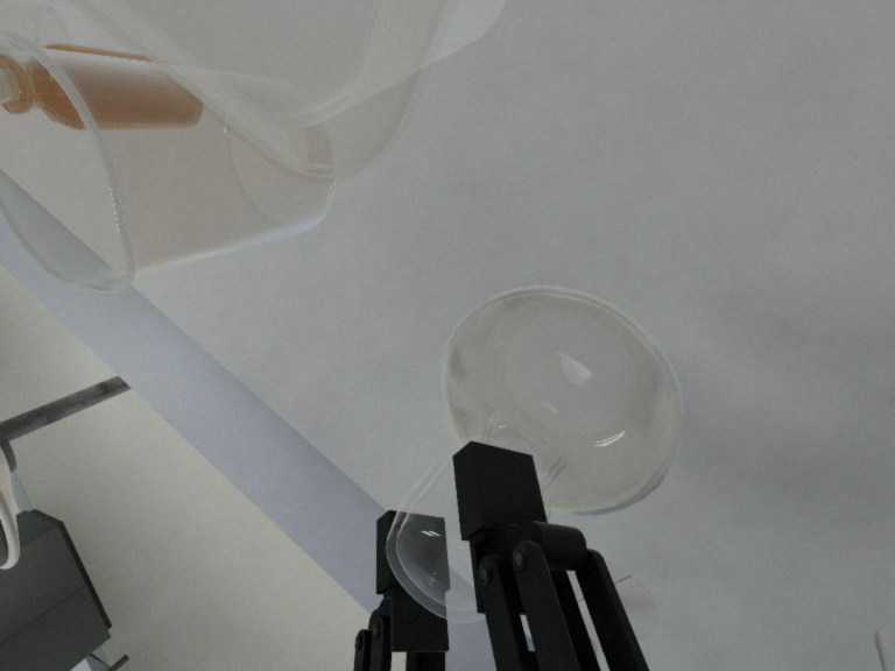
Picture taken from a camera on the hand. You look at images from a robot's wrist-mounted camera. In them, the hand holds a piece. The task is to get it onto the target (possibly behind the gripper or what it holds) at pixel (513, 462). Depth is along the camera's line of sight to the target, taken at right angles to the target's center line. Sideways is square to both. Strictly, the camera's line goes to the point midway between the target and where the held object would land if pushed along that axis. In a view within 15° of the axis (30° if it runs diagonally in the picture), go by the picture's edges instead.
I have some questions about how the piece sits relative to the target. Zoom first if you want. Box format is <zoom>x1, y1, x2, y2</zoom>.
<zoom>360, 370, 650, 660</zoom>
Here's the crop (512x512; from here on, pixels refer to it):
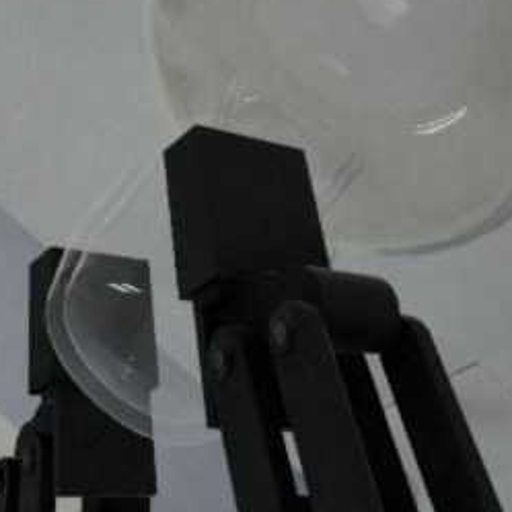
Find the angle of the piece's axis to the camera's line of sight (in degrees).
44.8 degrees
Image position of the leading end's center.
[239, 202]
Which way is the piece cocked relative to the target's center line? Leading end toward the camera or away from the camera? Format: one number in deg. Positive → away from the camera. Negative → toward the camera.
-0.9
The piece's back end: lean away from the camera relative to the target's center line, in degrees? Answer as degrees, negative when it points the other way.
0.9
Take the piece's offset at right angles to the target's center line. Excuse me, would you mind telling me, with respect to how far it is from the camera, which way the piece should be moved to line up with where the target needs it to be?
Nearer the camera
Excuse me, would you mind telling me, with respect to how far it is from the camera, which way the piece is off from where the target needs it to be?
Too far from the camera
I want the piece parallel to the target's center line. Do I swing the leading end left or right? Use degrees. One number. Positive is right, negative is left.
-1.1
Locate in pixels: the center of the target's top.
[271, 162]
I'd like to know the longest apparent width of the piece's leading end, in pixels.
213 px
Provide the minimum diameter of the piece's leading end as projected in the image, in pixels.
148 px
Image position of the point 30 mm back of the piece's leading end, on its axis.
[148, 335]
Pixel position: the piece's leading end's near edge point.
[282, 134]
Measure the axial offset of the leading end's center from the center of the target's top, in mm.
10 mm
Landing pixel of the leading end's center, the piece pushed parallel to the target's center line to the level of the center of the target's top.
[261, 167]
